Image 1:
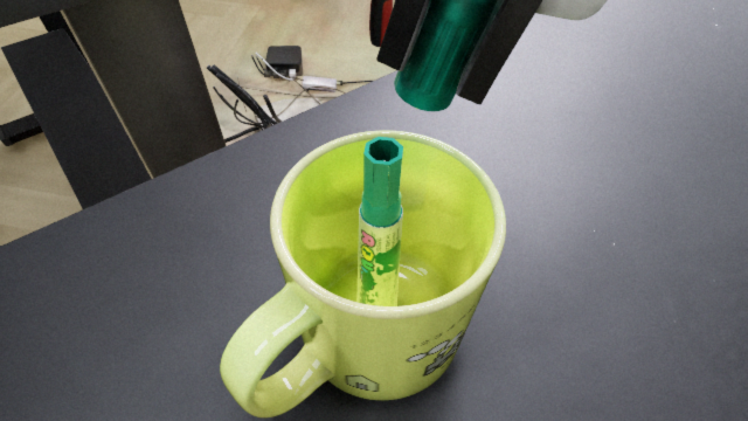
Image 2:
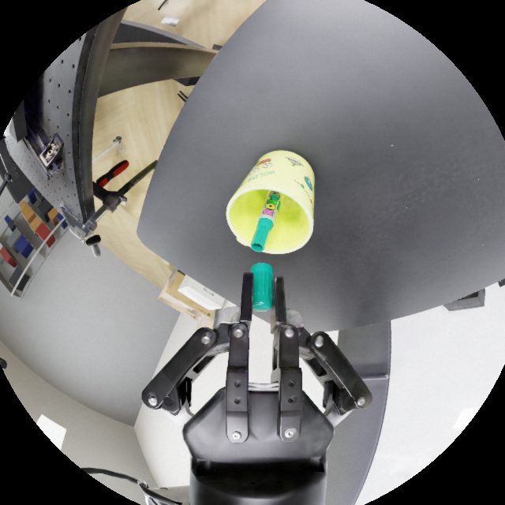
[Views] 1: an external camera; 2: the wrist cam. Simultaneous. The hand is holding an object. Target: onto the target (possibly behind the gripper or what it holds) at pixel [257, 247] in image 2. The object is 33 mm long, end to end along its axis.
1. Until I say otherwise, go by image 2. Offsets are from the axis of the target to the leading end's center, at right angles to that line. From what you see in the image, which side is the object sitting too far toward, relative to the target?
The right
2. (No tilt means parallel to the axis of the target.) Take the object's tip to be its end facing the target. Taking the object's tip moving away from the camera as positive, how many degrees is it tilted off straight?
2.9°
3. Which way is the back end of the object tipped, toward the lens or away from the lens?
Toward the lens
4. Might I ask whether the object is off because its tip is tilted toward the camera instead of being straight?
No
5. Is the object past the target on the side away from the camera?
No
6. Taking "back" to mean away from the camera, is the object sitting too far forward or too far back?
too far forward
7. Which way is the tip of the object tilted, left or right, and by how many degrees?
Left, 13.3 degrees
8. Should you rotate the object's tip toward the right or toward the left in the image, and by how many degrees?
Toward the right, 13.3°
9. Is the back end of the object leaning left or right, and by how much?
Right, 13.3°
